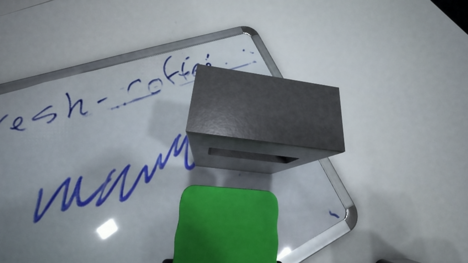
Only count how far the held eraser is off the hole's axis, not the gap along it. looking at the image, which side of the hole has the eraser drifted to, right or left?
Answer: left
